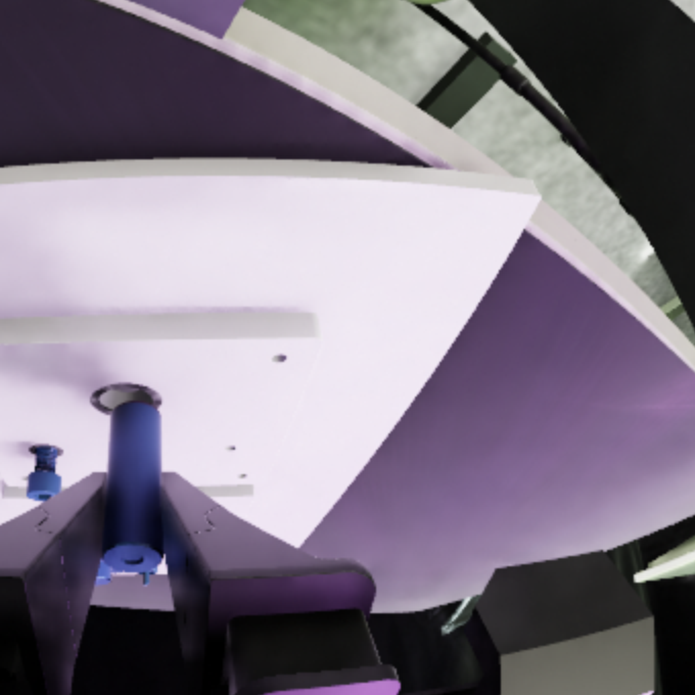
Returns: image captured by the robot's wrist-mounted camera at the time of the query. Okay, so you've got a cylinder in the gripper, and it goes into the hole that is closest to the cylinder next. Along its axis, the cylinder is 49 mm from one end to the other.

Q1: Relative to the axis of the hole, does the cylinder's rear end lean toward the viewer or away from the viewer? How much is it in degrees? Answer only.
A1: 16 degrees toward
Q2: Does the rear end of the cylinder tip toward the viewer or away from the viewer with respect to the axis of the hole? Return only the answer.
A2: Toward
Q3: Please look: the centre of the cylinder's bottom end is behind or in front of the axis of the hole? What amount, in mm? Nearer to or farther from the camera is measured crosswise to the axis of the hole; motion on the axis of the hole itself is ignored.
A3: 0.4 mm in front
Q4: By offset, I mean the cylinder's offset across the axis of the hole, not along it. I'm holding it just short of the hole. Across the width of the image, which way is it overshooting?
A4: To the right.
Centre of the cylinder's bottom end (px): [135, 417]
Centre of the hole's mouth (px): [125, 401]
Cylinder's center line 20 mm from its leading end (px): [134, 469]
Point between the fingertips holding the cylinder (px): [138, 482]
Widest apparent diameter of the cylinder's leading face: 51 px
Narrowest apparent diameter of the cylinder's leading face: 35 px
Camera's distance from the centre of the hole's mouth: 18.5 cm
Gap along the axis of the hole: 5.8 mm
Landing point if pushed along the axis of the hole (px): [135, 400]
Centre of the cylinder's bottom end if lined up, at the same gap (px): [125, 417]
